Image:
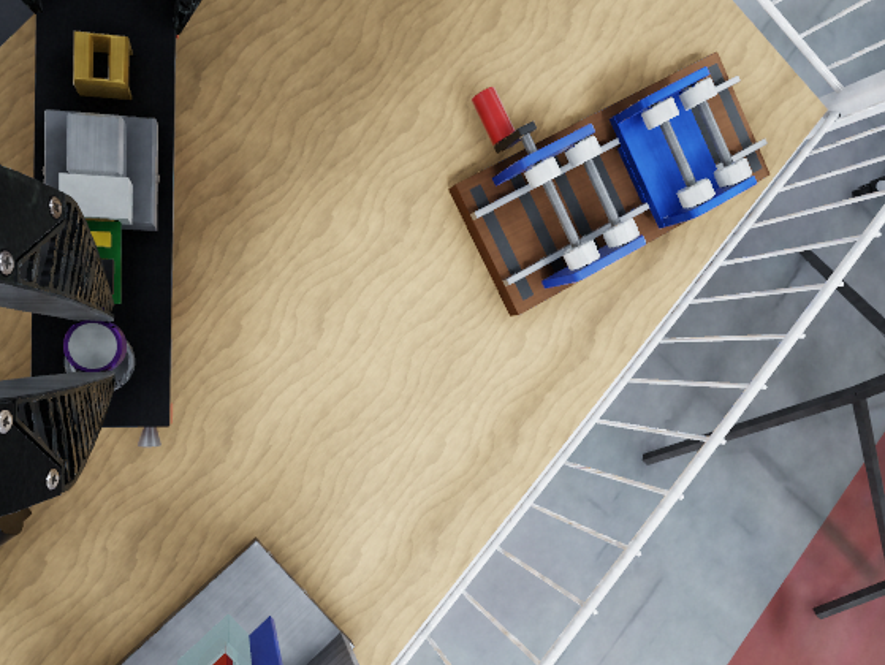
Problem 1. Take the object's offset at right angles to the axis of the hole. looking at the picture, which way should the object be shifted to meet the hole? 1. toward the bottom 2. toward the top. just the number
1

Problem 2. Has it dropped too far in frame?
No

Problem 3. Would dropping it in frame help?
Yes

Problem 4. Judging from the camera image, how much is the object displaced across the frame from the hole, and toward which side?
2.3 mm toward the right

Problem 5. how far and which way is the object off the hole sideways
2.3 mm right

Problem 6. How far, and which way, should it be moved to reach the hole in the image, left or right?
2.3 mm left
